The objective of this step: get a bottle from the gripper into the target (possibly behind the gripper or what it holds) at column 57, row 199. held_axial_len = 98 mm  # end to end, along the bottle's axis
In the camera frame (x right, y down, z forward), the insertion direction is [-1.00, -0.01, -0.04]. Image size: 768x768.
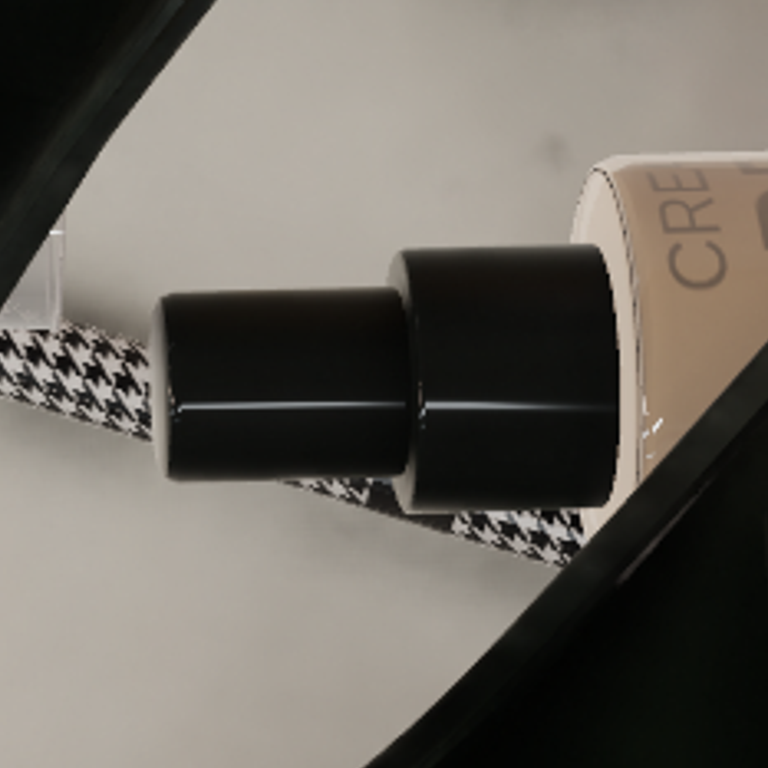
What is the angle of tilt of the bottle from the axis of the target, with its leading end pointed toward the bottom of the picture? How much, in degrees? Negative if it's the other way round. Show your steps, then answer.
Leading end at [156, 388]
30 mm back along its center line: [509, 378]
If it were straight, that would be at [510, 390]
The difference has a component of 12.2 px toward the top of the picture
At about 11.83 px/mm, that's 12.2 / 11.83 = 1.0 mm
Its back end leans asin(1.0 / 30) = 2° that way, so its leading end points toward the bottom of the picture
Final answer: 2
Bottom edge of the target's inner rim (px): [56, 328]
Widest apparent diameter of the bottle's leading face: 191 px
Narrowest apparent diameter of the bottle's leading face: 16 px
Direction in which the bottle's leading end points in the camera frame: [-1.00, 0.03, -0.05]
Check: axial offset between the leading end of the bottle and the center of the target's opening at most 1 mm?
No
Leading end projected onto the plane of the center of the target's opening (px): [54, 387]
